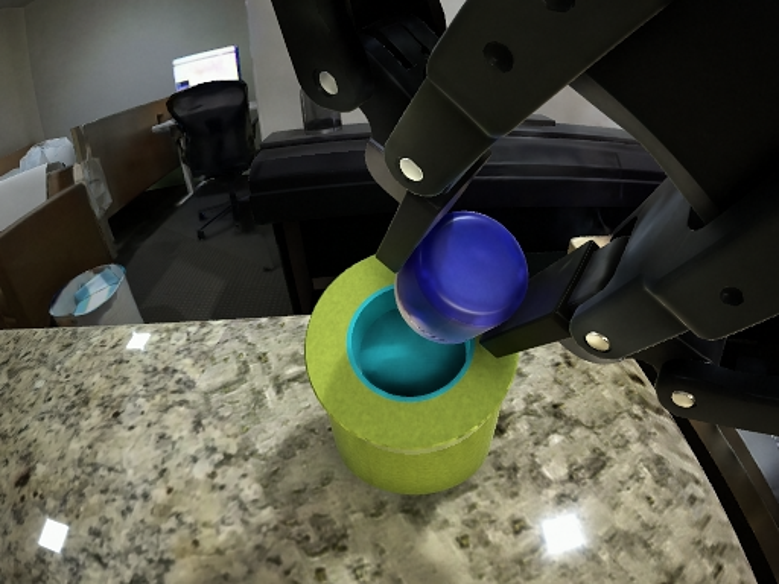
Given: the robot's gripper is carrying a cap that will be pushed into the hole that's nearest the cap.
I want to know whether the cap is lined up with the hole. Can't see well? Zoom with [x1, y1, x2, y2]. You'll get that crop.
[280, 160, 580, 460]
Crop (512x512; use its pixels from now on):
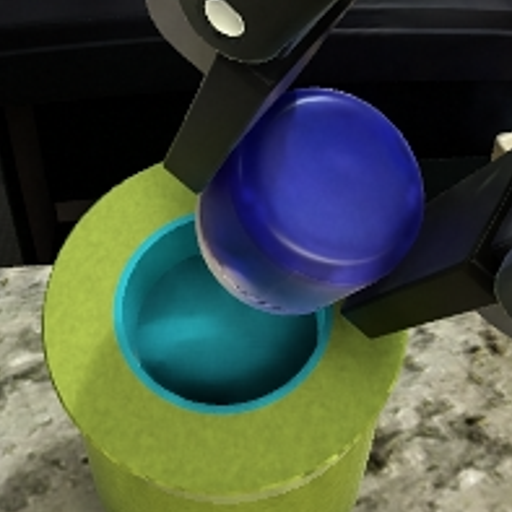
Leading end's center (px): [283, 225]
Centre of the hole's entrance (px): [222, 305]
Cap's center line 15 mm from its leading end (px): [317, 196]
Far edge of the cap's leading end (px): [284, 142]
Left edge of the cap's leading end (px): [194, 219]
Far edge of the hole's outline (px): [222, 215]
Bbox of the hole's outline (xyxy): [122, 215, 324, 404]
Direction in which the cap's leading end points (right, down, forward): [-0.20, 0.29, 0.94]
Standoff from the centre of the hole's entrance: 0.80 cm
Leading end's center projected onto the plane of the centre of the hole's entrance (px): [282, 246]
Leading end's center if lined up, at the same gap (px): [220, 287]
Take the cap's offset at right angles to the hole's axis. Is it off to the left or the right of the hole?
right
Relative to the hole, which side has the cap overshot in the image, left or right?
Right
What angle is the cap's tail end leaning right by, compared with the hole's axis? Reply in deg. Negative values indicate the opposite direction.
+17
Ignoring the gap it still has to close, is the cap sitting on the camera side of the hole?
No
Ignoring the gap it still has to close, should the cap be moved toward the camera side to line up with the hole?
Yes
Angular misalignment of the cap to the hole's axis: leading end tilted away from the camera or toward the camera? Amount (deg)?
Away, 11 degrees
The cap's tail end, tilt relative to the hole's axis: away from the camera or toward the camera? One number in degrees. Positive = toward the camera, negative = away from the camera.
+11
